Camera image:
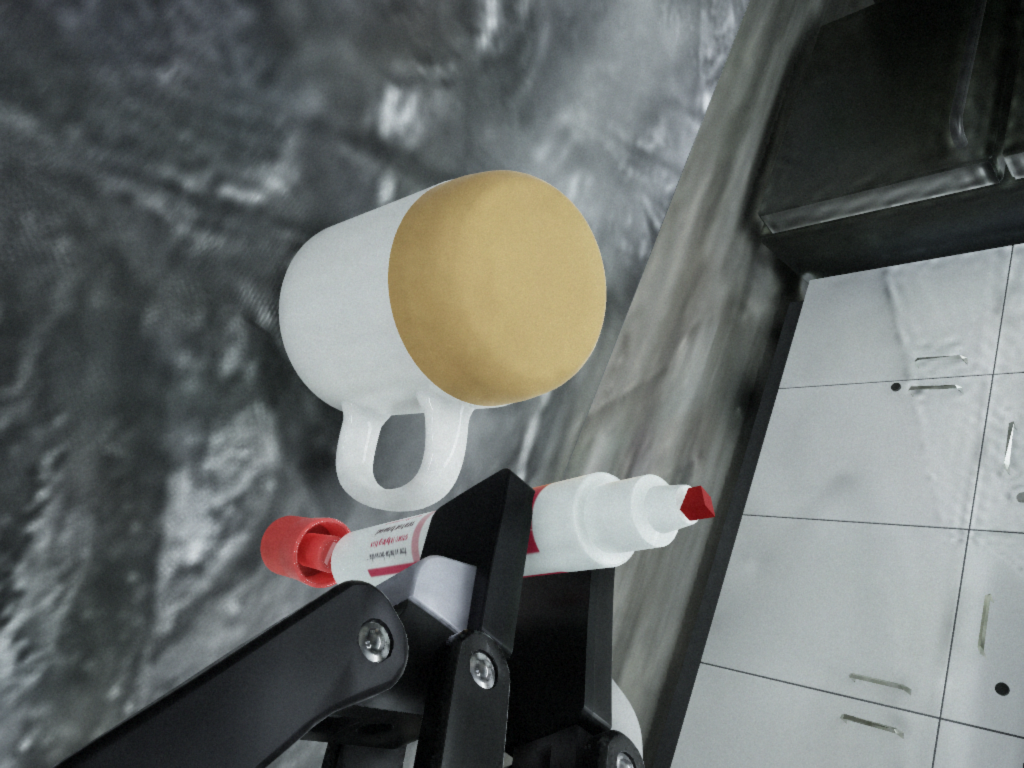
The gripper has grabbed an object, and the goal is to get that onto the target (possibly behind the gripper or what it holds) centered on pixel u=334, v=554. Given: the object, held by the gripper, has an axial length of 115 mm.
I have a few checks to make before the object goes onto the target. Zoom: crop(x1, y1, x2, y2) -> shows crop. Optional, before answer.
crop(310, 470, 450, 610)
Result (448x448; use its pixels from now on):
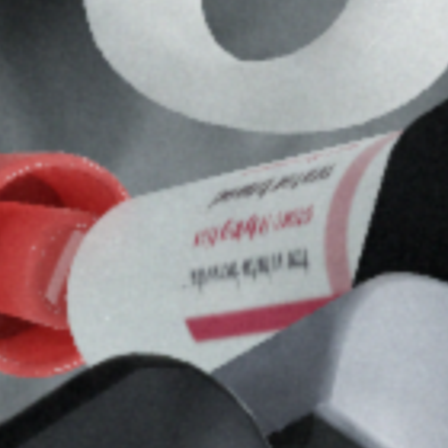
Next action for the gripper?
Tilt the object's tail end 10 deg down in the image and 5 deg away from the camera, pivoting on its leading end. Move the object 5.5 mm toward the camera. Then guide it straight on.
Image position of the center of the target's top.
x=77, y=271
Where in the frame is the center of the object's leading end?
x=156, y=297
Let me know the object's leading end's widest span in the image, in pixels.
209 px
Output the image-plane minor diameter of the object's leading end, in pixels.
182 px
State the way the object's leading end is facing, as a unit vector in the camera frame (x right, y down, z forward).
[-0.63, 0.25, 0.74]
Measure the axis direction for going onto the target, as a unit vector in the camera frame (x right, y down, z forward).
[-0.67, 0.06, 0.74]
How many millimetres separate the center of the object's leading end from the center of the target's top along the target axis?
4.1 mm
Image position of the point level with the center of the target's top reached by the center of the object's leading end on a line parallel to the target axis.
x=131, y=292
